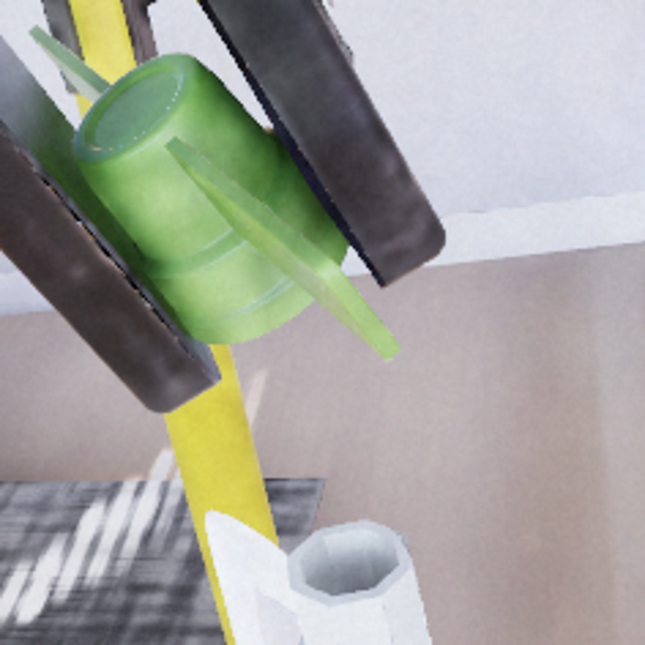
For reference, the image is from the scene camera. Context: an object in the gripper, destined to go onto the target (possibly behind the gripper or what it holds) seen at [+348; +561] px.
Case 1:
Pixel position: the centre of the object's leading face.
[266, 266]

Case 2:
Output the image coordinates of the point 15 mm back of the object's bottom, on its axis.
[166, 149]

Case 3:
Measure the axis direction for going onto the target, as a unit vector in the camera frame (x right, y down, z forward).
[0.27, 0.85, 0.46]

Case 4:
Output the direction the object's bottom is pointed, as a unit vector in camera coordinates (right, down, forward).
[0.60, 0.61, 0.52]

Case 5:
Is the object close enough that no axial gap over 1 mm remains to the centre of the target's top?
No

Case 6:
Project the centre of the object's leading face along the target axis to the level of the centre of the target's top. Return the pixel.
[334, 536]

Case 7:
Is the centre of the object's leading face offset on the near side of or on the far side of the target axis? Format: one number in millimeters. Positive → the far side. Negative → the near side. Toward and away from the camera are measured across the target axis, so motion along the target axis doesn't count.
4.2

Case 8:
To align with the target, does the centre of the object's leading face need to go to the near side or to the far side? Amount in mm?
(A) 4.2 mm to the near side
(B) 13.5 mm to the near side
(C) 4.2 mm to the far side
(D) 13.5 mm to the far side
A

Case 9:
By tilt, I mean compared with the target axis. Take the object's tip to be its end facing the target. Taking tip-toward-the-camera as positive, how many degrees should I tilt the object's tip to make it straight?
10 degrees

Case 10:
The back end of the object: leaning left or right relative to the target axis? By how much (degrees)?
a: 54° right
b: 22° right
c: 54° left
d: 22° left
d
